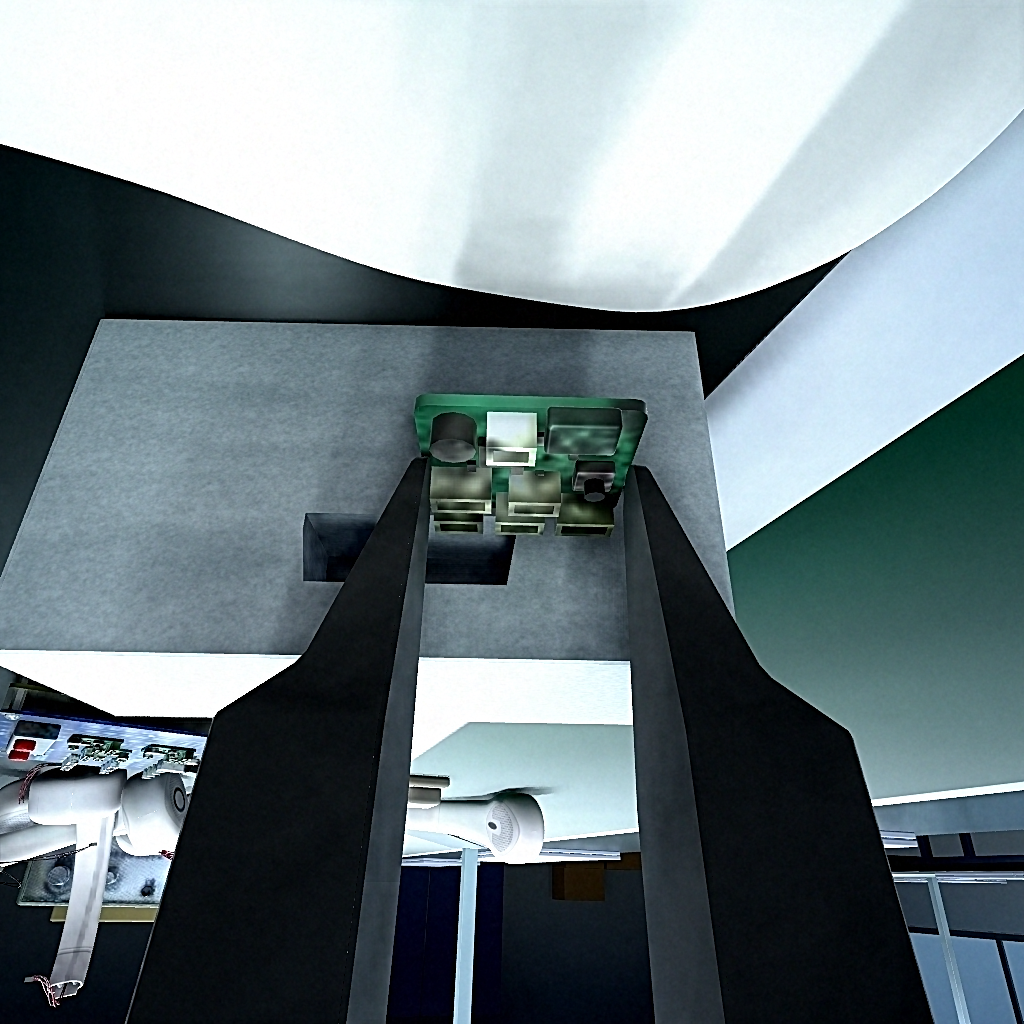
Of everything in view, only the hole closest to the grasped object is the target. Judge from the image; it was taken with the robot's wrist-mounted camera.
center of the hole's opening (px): (408, 548)
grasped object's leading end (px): (522, 518)
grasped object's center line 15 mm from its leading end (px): (528, 459)
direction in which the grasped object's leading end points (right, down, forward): [-0.03, 0.44, 0.90]
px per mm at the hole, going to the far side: 6.9

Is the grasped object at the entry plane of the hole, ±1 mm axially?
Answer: no
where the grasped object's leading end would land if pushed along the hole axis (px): (521, 529)

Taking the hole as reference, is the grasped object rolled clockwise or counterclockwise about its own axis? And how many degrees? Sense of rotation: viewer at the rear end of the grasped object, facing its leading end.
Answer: 0°

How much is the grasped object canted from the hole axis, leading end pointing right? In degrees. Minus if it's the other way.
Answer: -1

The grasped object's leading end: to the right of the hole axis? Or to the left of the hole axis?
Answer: right

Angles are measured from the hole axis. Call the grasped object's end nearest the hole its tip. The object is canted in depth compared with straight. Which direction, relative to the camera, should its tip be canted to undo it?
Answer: Toward the camera

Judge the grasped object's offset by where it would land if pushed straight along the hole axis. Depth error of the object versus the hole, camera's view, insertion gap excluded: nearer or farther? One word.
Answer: farther
